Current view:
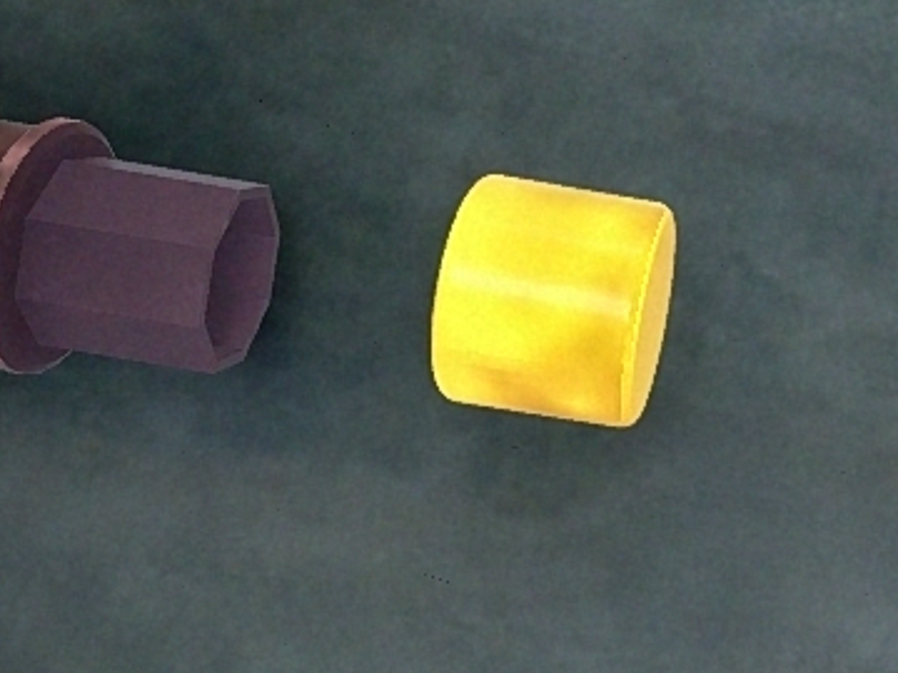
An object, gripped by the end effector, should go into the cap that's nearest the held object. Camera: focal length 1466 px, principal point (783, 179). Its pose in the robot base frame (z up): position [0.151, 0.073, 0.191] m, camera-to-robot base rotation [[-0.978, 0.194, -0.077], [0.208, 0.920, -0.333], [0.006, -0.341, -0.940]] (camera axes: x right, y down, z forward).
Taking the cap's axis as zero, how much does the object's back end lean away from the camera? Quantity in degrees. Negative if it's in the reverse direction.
-1
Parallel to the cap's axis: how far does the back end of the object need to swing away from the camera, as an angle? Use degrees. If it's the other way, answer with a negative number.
+1
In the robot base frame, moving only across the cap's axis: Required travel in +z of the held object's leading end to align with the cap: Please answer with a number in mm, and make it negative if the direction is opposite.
-8.8
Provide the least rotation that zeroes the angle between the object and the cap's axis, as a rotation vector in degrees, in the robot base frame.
[1, 1, -1]
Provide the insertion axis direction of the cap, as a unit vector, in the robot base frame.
[-0.93, 0.37, 0.00]
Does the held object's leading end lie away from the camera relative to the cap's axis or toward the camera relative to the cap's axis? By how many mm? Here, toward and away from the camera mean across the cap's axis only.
toward, 9.9 mm
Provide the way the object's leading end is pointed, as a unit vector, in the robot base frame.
[-0.93, 0.36, -0.02]
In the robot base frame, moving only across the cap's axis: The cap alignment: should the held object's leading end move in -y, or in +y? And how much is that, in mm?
-y, 5.4 mm
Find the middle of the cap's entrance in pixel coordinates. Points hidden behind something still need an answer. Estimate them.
(465, 284)
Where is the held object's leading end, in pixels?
(243, 277)
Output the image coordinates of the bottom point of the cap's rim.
(446, 383)
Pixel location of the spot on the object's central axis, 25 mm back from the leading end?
(46, 245)
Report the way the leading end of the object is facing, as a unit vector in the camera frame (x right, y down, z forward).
[0.99, 0.16, -0.02]
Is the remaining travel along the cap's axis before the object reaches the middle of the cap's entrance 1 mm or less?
no
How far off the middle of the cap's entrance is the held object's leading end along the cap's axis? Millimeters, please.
24.8 mm
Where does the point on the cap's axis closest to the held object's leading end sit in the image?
(279, 253)
